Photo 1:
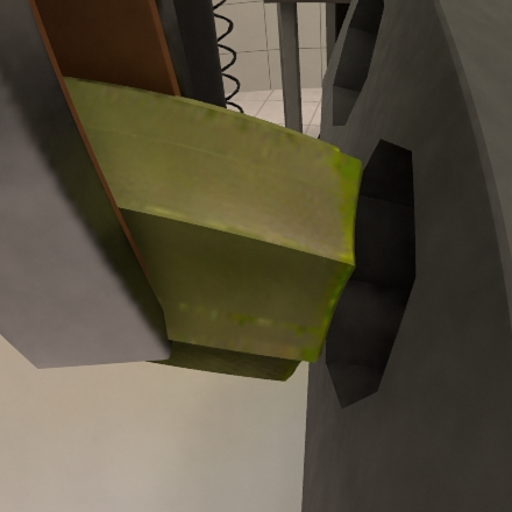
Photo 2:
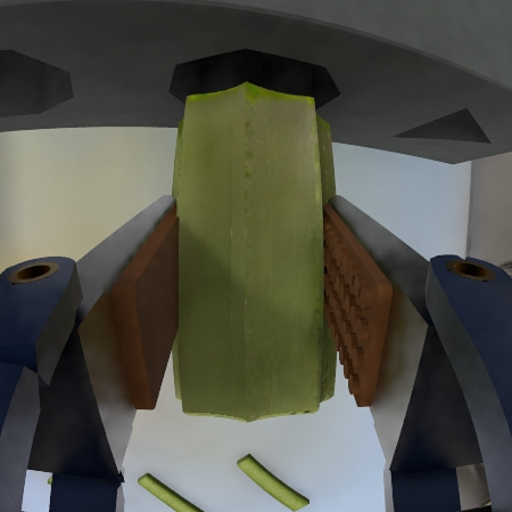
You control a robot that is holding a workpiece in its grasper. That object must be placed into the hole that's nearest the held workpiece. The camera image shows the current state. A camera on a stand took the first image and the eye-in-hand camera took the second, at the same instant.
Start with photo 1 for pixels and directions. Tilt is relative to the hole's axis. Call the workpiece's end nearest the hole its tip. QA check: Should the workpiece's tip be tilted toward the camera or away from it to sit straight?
The tip should be tilted 4.6° toward the camera.

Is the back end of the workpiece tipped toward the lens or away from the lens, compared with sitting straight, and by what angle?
Toward the lens, 4.6°

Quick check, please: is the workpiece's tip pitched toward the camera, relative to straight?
No

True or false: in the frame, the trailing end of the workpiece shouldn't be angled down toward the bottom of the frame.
False

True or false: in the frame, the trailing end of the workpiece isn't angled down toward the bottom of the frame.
True

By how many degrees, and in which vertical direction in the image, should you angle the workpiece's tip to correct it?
4.9° up
